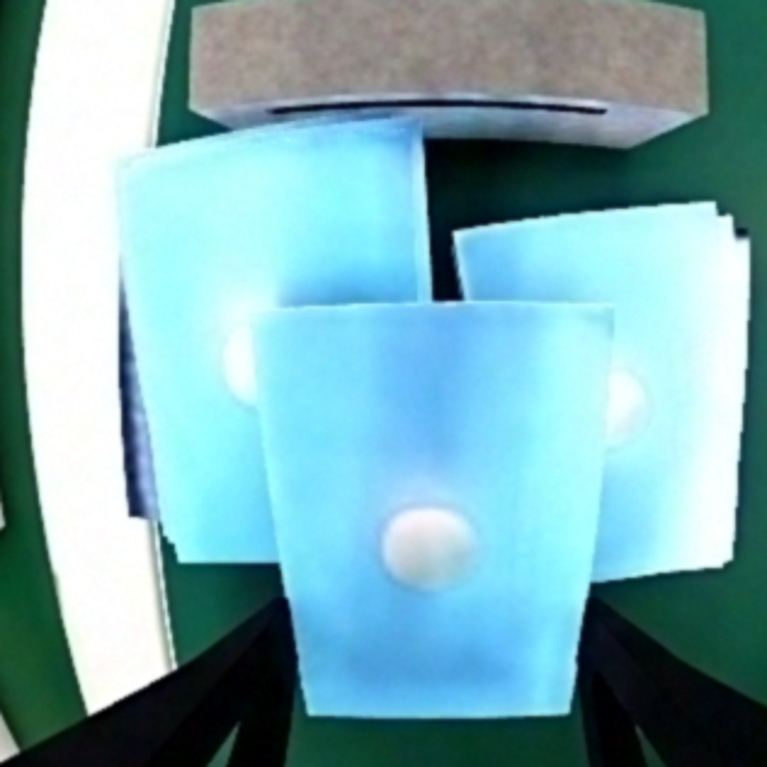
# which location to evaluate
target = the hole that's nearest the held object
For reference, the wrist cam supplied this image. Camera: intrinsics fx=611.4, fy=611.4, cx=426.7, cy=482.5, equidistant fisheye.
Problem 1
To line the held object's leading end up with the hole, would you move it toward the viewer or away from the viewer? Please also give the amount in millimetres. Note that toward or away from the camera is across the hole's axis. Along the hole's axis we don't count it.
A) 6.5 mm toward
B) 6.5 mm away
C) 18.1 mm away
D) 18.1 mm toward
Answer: C
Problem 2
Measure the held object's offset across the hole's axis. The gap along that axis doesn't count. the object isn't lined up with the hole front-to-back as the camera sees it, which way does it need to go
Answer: back, away from the camera
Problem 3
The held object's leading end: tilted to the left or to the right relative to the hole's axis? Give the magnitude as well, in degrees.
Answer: left, 1.2 deg
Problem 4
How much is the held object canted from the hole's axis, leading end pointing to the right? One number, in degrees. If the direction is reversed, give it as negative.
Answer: -1.2
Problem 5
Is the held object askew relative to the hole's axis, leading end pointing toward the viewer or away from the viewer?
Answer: toward
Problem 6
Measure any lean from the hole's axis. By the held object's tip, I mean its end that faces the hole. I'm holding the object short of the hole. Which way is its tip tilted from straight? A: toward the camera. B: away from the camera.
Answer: A
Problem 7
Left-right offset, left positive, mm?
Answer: 0.7 mm
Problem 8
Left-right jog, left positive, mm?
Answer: -0.7 mm
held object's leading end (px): x=430, y=302
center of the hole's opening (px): x=435, y=103
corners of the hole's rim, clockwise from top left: x=262, y=109, x=609, y=109, x=601, y=115, x=270, y=114
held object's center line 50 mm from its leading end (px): x=436, y=580
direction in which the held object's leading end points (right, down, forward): [-0.02, -0.91, -0.41]
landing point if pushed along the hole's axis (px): x=431, y=77
